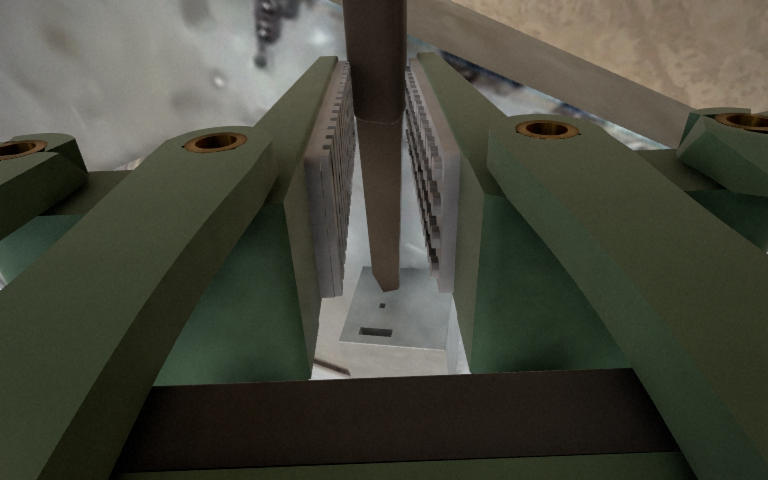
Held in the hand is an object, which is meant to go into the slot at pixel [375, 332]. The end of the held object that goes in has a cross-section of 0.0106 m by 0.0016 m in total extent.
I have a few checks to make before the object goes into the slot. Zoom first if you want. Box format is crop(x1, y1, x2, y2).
crop(300, 190, 460, 350)
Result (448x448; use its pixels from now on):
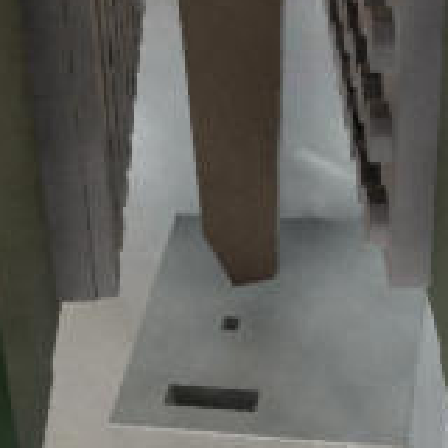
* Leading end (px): [241, 283]
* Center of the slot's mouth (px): [211, 397]
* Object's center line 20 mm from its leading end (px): [237, 187]
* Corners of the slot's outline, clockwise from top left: [169, 384], [259, 390], [255, 411], [163, 404]
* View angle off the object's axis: 38°
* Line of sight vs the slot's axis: 38°
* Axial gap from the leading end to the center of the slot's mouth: 2.7 mm
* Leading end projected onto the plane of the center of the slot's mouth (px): [244, 296]
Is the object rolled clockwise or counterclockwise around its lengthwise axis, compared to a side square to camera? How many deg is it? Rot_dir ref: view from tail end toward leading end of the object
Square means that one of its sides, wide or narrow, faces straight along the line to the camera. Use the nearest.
Clockwise, 19°
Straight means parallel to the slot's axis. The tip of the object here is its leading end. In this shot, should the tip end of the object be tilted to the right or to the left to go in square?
It should be tilted to the right.
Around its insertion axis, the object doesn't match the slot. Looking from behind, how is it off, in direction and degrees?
Clockwise by 6°
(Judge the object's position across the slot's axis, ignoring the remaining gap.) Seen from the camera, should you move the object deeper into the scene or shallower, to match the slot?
Shallower
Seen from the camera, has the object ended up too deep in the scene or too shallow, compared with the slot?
Too deep
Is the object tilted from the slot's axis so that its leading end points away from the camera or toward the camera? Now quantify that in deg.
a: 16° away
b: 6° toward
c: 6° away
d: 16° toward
c
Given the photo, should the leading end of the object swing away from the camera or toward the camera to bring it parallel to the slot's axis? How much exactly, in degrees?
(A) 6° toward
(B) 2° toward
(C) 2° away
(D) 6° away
A
